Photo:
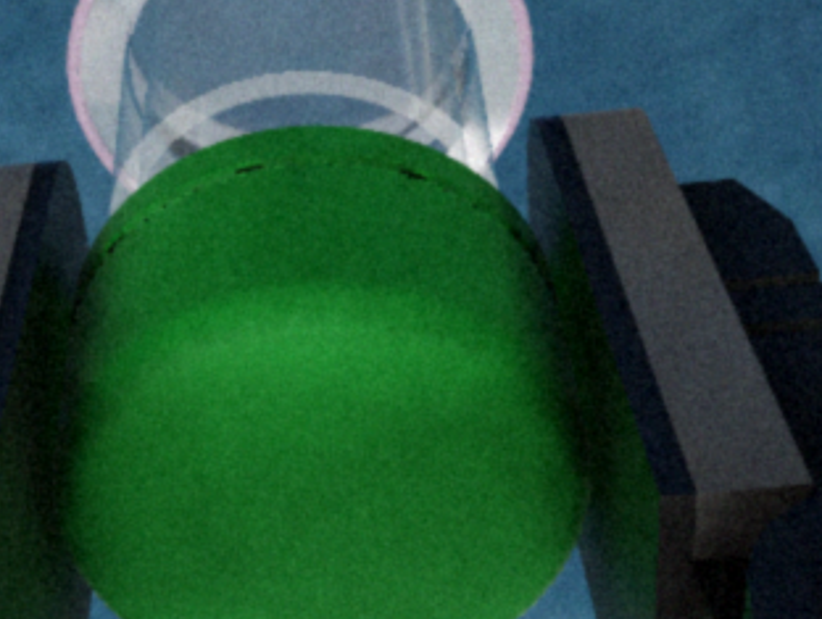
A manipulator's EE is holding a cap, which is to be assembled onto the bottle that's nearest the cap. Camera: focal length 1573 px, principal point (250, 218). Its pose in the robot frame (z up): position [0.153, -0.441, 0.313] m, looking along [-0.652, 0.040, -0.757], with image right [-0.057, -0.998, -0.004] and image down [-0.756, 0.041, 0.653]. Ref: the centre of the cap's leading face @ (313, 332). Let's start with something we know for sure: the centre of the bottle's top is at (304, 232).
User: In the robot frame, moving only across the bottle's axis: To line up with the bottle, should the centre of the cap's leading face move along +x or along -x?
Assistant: +x

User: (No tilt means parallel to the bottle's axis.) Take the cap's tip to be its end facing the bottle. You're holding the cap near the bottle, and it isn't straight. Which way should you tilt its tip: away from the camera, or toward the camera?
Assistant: toward

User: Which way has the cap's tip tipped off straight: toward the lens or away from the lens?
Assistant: Away from the lens, by 7°.

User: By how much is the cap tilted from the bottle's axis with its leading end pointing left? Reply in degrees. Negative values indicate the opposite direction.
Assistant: 0

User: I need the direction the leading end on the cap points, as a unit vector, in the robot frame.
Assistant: [-0.13, 0.01, -0.99]

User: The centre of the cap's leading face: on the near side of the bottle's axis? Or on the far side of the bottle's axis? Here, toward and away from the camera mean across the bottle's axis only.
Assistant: Far side

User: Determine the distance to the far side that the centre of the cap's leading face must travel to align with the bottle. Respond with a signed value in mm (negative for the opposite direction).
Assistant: -4.9

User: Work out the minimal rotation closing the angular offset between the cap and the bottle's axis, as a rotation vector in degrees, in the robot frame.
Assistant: [0, -7, 0]
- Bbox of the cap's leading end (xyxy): [72, 123, 555, 508]
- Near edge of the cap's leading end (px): (306, 123)
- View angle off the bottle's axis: 41 degrees
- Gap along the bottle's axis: 4.1 mm
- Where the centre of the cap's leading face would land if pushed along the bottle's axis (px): (312, 287)
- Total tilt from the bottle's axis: 7 degrees
